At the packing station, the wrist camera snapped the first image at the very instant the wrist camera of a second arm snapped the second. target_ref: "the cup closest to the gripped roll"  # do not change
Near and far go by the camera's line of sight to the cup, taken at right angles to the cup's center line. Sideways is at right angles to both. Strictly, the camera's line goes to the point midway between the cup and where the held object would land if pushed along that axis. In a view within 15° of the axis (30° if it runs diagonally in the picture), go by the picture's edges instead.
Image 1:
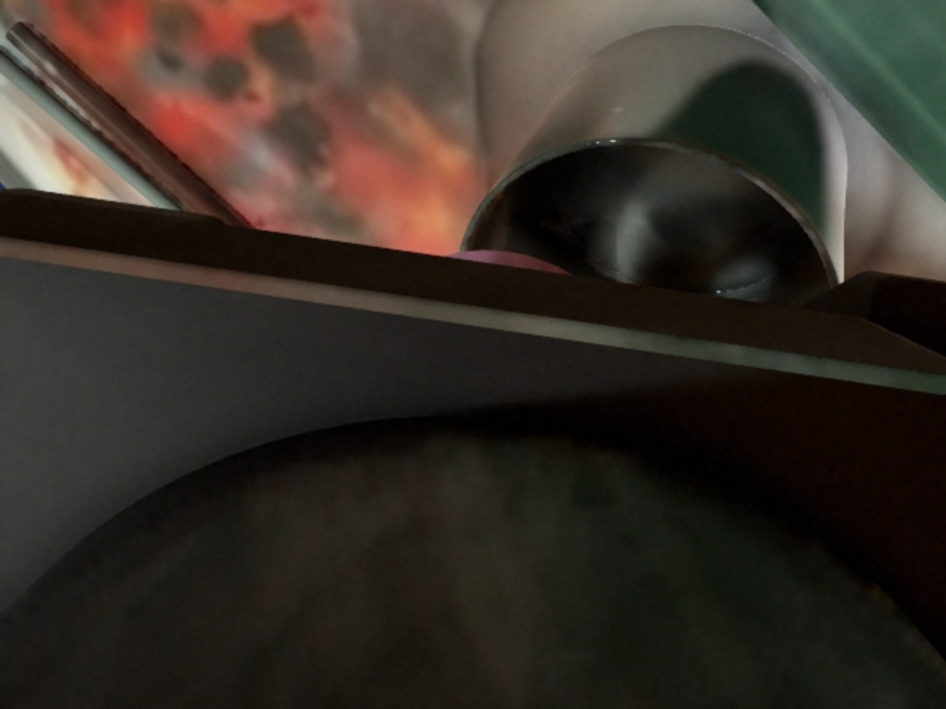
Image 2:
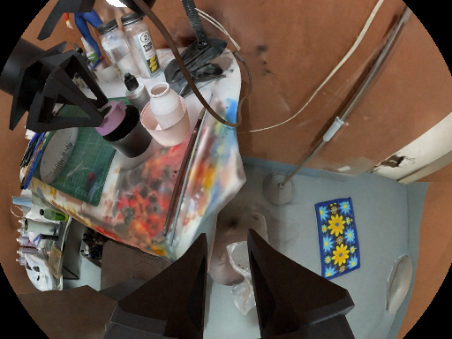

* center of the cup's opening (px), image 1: (639, 315)
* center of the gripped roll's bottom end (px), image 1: (498, 367)
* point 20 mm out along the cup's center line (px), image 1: (614, 389)
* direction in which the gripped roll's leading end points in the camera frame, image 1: [0.09, -0.55, 0.83]
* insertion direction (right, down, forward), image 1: [0.30, -0.59, 0.75]
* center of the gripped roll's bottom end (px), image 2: (112, 122)
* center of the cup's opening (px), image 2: (119, 122)
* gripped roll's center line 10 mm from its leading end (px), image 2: (107, 116)
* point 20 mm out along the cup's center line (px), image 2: (112, 113)
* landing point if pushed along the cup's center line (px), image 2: (120, 131)
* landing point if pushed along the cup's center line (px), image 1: (534, 291)
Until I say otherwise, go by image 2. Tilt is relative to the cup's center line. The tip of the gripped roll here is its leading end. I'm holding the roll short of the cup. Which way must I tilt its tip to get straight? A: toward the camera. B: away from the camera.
B
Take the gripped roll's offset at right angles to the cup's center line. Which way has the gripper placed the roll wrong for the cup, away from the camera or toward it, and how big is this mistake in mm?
Toward the camera, 16.8 mm.
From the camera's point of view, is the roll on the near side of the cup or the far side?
The near side.
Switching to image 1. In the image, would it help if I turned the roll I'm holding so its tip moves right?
Yes
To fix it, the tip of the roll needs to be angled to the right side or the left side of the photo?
It needs to be angled to the right side.
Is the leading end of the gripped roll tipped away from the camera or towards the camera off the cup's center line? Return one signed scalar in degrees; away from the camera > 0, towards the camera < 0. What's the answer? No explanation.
8
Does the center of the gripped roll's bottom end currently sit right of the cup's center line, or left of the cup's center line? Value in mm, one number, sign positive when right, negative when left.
-17.9
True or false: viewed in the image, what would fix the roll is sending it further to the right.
True
